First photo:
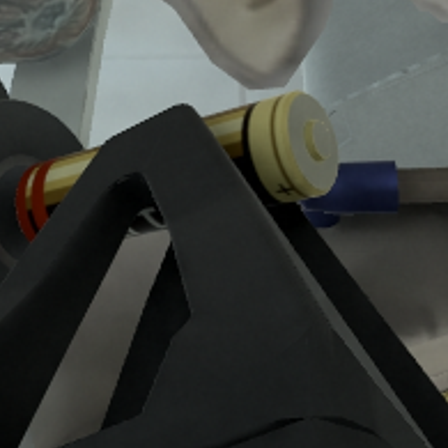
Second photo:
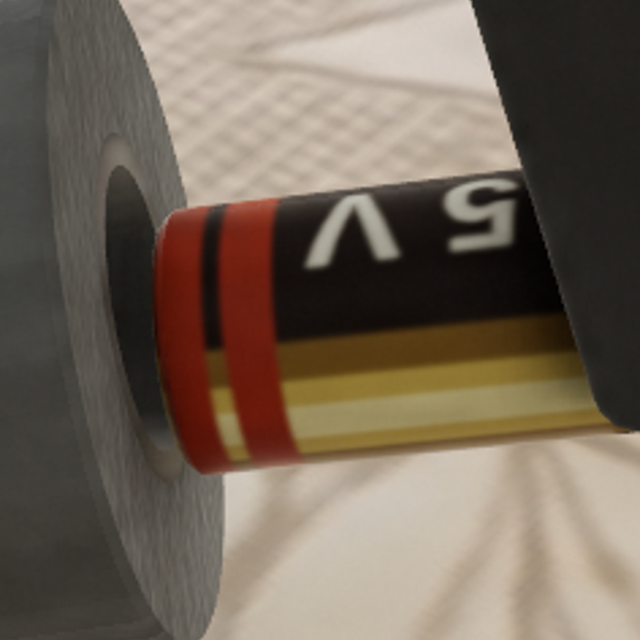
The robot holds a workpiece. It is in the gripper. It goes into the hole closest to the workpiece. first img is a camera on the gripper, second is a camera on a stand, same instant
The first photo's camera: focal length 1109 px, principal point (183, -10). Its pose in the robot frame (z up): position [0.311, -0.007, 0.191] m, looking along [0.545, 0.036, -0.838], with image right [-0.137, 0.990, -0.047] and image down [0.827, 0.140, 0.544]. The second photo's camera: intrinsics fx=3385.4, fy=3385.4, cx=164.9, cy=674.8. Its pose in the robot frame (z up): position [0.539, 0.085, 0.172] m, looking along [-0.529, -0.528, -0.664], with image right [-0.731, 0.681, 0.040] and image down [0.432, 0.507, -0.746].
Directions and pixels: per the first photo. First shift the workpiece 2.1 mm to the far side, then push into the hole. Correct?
No. That move goes the wrong way. Swing the workpiece's back end 3° to the near side, pivoting on its leading end. Shift the workpiece 2.1 mm to the near side. Then guide it straight in.
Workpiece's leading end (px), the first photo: (44, 208)
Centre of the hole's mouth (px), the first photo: (28, 214)
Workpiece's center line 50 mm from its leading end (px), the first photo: (322, 139)
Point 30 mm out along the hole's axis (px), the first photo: (176, 177)
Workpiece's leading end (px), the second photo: (176, 344)
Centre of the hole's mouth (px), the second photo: (143, 308)
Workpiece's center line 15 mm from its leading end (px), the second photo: (455, 314)
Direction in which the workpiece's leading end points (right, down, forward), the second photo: [-0.97, 0.08, 0.22]
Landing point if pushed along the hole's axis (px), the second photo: (149, 348)
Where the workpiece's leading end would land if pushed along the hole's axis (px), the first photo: (37, 210)
